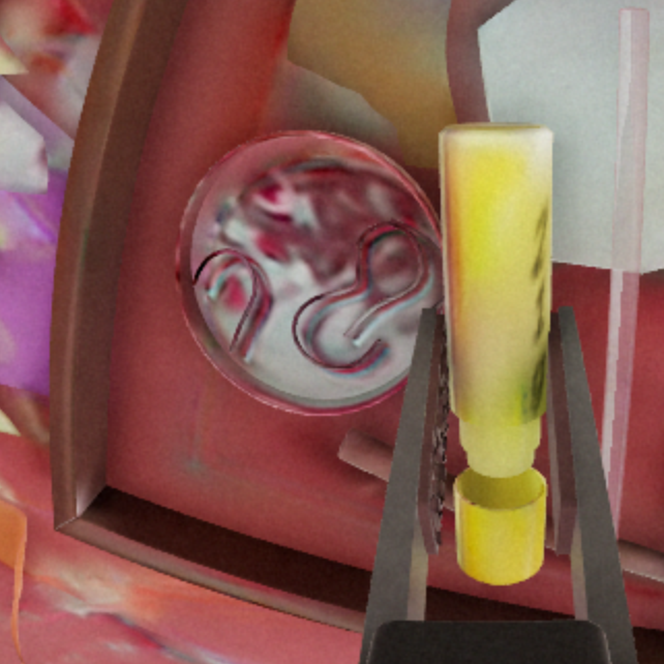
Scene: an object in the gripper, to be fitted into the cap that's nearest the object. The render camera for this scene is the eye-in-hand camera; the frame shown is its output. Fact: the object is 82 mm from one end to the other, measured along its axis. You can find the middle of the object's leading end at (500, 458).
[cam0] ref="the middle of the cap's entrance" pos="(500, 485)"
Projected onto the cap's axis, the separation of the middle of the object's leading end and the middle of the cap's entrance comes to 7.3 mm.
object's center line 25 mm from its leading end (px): (498, 371)
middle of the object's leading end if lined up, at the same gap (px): (500, 461)
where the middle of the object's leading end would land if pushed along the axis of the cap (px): (500, 481)
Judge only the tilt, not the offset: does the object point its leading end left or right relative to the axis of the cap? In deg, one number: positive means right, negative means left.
1
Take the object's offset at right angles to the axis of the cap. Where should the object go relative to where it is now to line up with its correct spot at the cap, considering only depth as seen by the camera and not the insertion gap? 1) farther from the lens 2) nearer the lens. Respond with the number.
2
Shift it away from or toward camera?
Toward
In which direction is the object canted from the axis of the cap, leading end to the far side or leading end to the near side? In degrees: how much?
1° to the far side
